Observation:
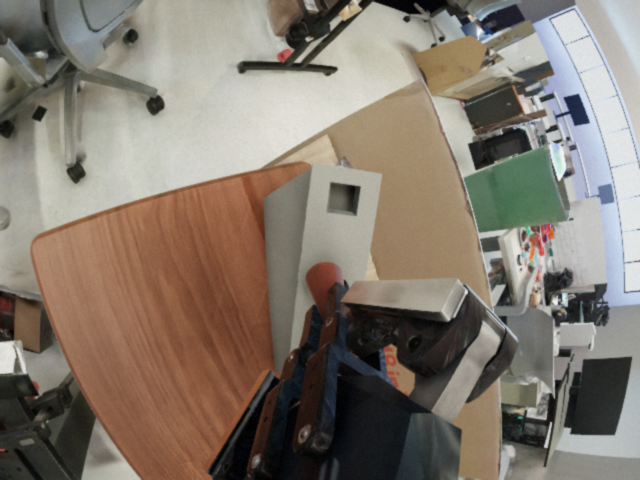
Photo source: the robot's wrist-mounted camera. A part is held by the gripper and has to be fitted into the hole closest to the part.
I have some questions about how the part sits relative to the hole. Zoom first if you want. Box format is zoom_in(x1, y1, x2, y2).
zoom_in(240, 190, 400, 350)
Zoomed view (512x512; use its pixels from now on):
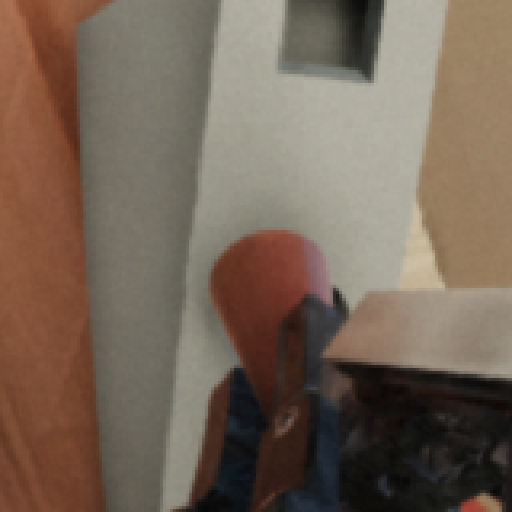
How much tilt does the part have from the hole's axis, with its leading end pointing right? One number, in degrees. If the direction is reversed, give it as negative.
-7
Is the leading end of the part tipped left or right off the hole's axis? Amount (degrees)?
7° left
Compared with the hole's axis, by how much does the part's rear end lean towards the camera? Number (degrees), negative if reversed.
-17
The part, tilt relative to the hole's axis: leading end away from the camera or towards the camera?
Towards
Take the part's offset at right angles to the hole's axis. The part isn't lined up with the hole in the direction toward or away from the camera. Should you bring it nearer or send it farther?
Farther
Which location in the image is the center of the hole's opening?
(287,329)
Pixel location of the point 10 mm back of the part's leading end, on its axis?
(278,310)
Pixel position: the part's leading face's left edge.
(209,290)
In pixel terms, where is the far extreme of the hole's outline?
(291,386)
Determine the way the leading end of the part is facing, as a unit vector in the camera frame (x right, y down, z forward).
[-0.15, -0.47, 0.87]
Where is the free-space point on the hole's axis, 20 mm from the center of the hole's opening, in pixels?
(290,364)
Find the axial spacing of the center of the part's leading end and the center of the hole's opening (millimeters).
19
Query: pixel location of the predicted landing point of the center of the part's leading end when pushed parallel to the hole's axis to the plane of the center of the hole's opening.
(268,252)
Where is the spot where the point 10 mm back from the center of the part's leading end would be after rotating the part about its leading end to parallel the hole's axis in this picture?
(270,298)
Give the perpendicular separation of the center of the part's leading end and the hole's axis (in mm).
19
